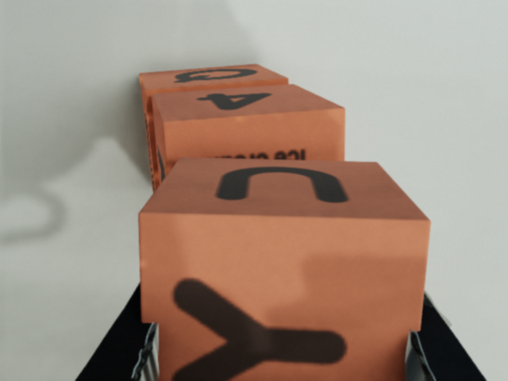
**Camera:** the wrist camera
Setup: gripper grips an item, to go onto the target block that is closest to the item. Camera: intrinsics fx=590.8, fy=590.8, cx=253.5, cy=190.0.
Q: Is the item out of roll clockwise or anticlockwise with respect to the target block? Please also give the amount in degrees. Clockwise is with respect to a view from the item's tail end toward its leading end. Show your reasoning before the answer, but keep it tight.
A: Across its leading end, its midline runs from [180, 250] to [371, 255]
Matched to the target block, that would run from [180, 255] to [371, 249]
So it's rolled about 4° clockwise
=> 4 deg clockwise
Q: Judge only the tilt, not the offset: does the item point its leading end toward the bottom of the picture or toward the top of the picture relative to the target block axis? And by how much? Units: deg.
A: 4 deg down
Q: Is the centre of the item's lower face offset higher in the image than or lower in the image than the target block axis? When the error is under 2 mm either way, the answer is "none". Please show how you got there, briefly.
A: Leading end at [275, 252], target block at [260, 203]
Gap along the axis ≈ 13.5 mm
Pushed straight on, it lands at [263, 233]
Its miss has a component of 30.4 px toward the bottom of the picture
Scale that way ≈ 3.38 px/mm
Offset = 30.4 / 3.38 = 9.0 mm
=> lower
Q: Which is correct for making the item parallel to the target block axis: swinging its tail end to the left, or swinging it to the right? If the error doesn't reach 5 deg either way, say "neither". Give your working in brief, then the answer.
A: Leading end at [275, 252]
30 mm back along its center line: [277, 302]
If it were straight, that would be at [311, 309]
The difference has a component of 32.7 px to the left
At about 4.6 px/mm, that's 32.7 / 4.6 = 7.1 mm
Its tail end leans asin(7.1 / 30) = 14° that way, so its leading end points to the right
=> right
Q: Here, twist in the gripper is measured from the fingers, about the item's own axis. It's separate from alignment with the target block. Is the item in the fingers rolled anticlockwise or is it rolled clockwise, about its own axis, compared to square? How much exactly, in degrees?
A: 0 deg
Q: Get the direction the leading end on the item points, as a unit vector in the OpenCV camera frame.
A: [0.02, -0.25, 0.97]
